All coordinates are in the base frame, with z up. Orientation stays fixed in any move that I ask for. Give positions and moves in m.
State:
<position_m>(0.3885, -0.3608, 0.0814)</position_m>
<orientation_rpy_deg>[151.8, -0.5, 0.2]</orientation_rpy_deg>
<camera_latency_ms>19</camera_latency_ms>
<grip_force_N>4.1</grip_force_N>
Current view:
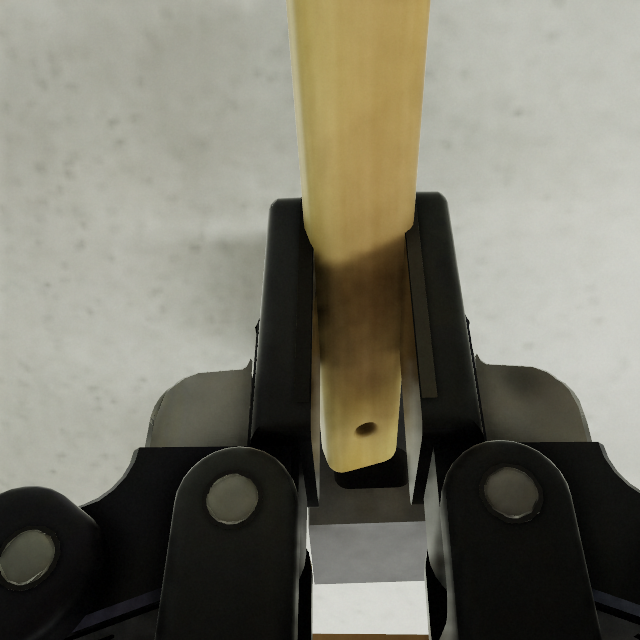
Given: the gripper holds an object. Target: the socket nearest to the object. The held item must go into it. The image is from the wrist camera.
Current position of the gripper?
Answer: (0.3885, -0.3608, 0.0814)
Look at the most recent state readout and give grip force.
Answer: 4.1 N
